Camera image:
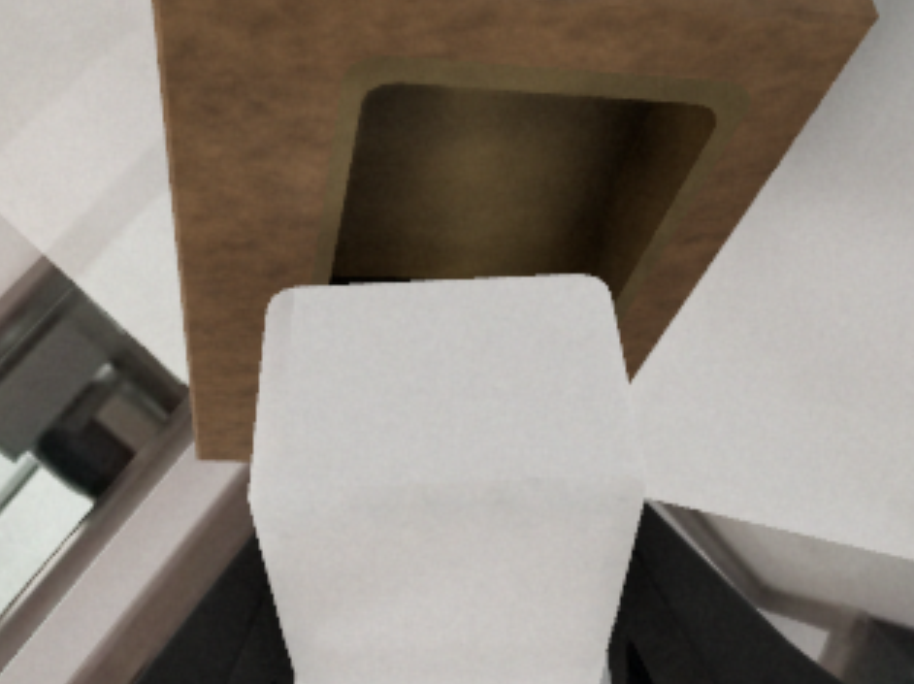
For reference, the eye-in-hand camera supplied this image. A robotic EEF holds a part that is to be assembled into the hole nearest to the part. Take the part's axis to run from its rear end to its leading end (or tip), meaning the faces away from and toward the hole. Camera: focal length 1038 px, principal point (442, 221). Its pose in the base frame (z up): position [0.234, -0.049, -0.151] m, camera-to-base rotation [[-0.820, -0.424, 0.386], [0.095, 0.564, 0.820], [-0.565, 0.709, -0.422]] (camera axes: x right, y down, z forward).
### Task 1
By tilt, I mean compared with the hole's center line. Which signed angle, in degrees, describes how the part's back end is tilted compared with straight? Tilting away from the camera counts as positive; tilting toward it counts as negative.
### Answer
-9.0°
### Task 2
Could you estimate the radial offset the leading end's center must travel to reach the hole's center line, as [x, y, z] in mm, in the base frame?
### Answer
[-5.8, -7.6, -4.4]
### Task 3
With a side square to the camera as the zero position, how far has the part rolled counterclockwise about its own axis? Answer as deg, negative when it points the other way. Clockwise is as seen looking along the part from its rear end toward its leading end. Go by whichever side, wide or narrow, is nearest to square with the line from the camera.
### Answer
-0.1
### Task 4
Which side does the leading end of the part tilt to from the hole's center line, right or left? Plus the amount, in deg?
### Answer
0.3 degrees left
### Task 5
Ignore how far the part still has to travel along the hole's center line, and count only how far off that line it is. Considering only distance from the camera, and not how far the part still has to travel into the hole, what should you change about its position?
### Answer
Move it closer to the camera
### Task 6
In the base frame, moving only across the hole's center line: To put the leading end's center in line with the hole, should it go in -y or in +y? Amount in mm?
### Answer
7.6 mm -y
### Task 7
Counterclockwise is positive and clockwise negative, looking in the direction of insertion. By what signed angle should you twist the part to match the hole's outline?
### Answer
-9.6°
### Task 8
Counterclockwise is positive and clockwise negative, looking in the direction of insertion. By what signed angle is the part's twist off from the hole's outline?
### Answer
+9.6°
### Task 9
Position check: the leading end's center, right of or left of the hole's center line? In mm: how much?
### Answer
6.9 mm left
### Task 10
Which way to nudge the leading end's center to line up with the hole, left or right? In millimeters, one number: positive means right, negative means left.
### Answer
6.9
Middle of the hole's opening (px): (487, 255)
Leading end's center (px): (437, 428)
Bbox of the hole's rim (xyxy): [316, 78, 727, 369]
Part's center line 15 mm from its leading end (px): (443, 554)
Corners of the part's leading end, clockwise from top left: (252, 280), (610, 264), (570, 533), (314, 545)
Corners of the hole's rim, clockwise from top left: (351, 78), (727, 106), (577, 369), (316, 361)
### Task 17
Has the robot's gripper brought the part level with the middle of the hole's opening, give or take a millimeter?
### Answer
No
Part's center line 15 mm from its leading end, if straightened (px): (443, 563)
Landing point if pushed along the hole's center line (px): (431, 294)
